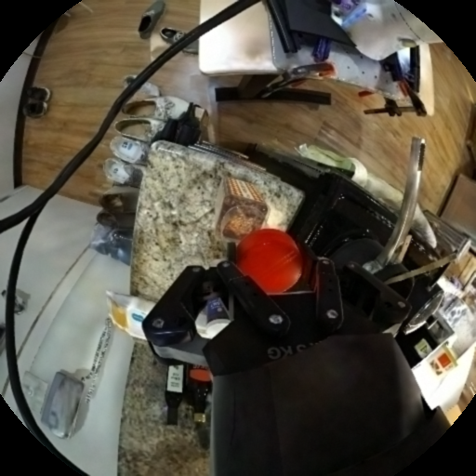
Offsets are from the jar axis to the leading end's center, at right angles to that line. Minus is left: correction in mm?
-11 mm
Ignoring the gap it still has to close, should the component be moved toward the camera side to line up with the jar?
Yes
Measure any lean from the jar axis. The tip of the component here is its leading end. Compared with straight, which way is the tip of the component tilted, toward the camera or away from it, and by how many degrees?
Away from the camera, 4°
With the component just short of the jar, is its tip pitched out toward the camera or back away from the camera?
Back away from the camera
